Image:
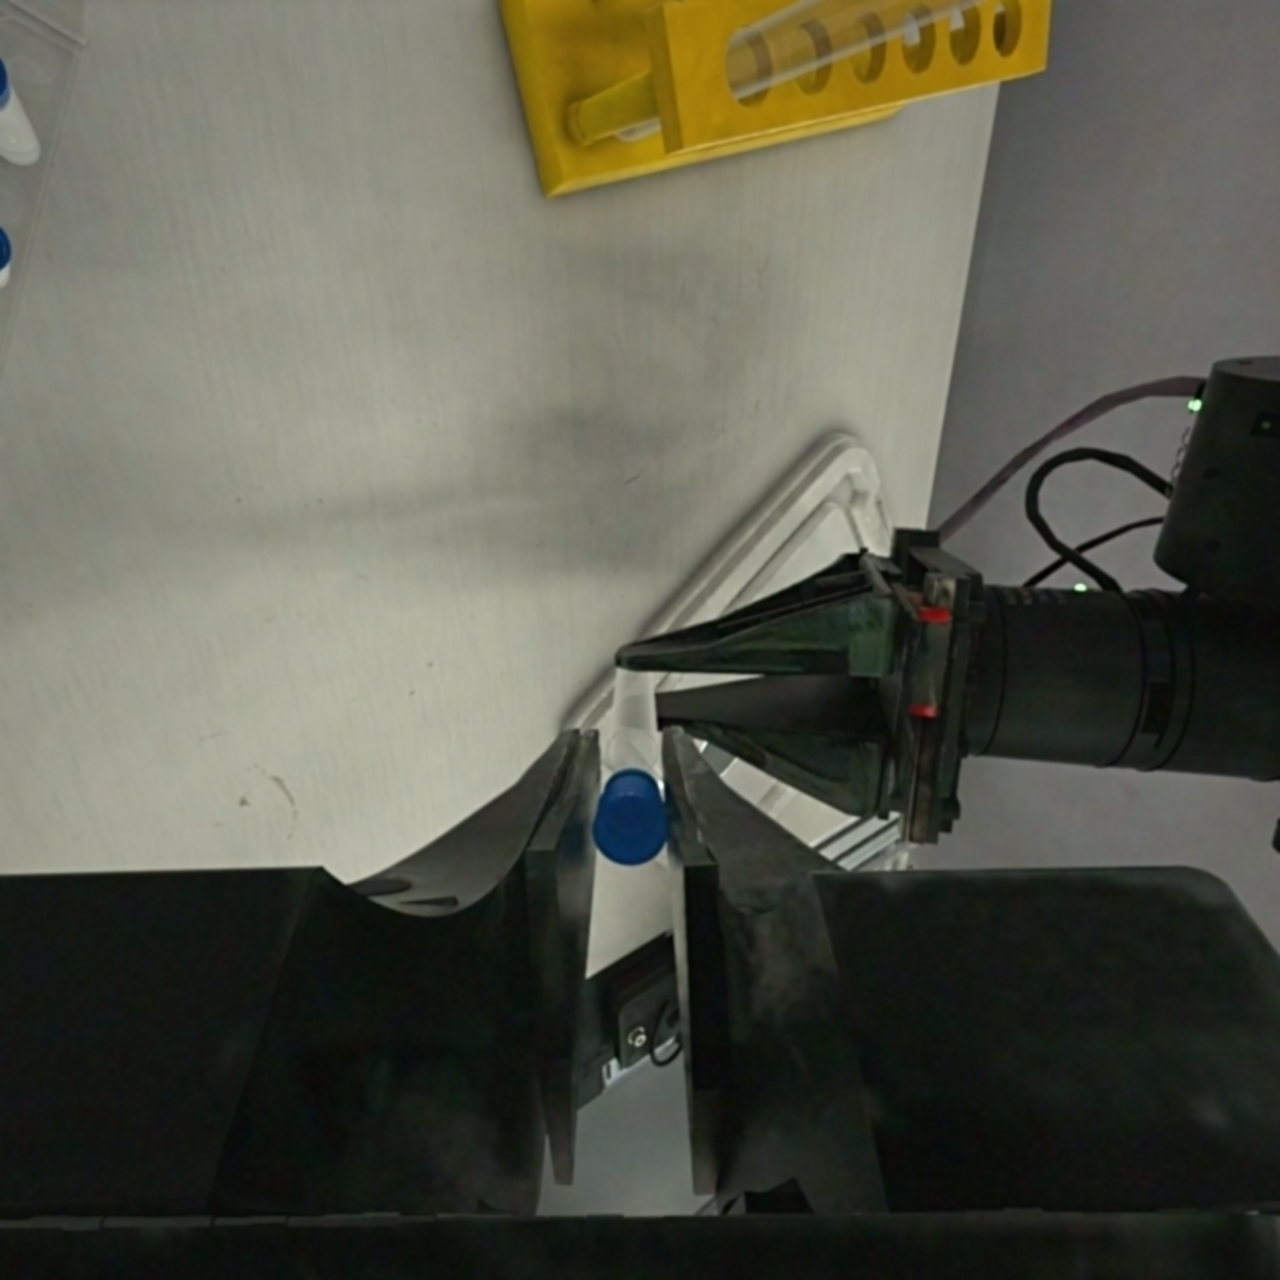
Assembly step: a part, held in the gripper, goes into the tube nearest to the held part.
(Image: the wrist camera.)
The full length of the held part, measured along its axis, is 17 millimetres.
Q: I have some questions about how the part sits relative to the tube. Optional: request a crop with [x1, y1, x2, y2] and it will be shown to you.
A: [510, 640, 720, 850]
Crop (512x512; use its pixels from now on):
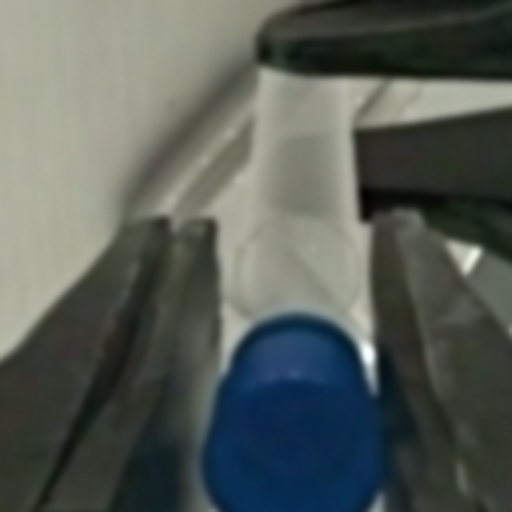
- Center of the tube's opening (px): (300, 275)
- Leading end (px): (297, 371)
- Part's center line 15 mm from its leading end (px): (293, 455)
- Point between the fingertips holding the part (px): (289, 157)
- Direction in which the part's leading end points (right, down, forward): [0.01, -0.18, 0.98]
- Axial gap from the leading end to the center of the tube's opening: 29.3 mm
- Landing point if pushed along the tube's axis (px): (300, 231)
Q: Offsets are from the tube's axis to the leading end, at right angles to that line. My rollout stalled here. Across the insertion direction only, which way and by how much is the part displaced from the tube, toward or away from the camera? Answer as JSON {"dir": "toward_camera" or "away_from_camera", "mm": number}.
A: {"dir": "toward_camera", "mm": 4.6}
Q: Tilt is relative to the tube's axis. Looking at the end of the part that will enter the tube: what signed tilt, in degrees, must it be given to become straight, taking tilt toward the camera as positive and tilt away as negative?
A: 4°
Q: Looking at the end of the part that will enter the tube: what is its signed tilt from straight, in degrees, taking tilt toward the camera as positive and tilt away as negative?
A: -4°
